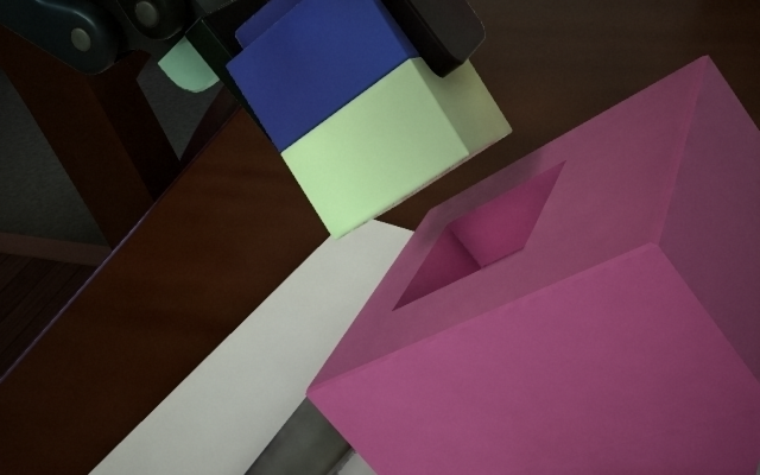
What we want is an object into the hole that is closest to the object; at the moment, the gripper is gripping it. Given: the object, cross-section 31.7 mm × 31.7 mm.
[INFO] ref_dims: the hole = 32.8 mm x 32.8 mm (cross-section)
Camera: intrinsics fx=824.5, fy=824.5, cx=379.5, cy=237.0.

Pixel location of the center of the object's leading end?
[427, 184]

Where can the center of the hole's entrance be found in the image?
[480, 234]

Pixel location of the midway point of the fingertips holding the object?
[395, 108]

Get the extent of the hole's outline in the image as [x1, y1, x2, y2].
[391, 159, 566, 311]

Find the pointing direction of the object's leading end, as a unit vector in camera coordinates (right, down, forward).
[0.53, 0.85, 0.01]

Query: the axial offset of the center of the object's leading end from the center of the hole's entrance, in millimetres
14.1 mm

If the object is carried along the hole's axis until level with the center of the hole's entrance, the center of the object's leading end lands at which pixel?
[470, 237]

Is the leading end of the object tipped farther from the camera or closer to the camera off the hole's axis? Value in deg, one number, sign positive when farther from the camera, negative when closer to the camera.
-12.5

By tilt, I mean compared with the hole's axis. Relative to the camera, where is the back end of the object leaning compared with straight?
Away from the camera

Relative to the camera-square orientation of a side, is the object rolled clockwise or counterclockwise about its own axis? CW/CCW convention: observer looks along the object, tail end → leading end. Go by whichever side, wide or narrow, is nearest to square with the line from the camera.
Clockwise

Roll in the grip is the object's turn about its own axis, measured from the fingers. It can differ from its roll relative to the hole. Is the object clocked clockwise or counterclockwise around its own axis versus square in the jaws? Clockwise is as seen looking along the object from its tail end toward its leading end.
Counterclockwise

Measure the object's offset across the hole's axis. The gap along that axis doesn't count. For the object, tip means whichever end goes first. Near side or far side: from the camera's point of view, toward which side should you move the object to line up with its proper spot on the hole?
Near side

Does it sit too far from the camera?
Yes.

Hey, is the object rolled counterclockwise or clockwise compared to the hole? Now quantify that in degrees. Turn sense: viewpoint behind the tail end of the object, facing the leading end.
Counterclockwise, 12.5 degrees

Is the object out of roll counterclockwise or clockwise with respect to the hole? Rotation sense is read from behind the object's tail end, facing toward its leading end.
Counterclockwise
